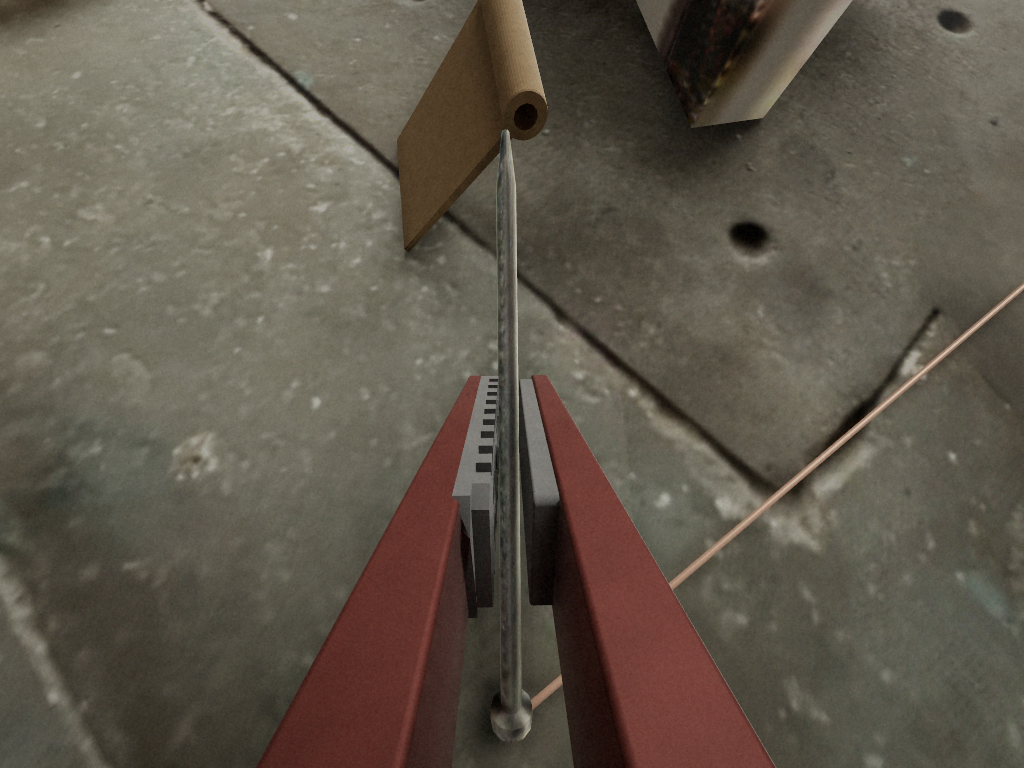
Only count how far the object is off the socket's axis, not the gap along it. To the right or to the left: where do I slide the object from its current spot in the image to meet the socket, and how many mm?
To the right, 6 mm
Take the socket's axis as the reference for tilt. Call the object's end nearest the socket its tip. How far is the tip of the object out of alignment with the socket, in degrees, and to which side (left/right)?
11 degrees, right
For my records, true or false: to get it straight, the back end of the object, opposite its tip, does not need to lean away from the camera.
True
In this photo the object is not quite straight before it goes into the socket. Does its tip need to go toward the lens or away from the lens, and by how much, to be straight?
Away from the lens, 13°
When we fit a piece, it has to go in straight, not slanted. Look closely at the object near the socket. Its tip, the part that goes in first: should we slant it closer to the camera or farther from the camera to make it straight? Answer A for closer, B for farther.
B
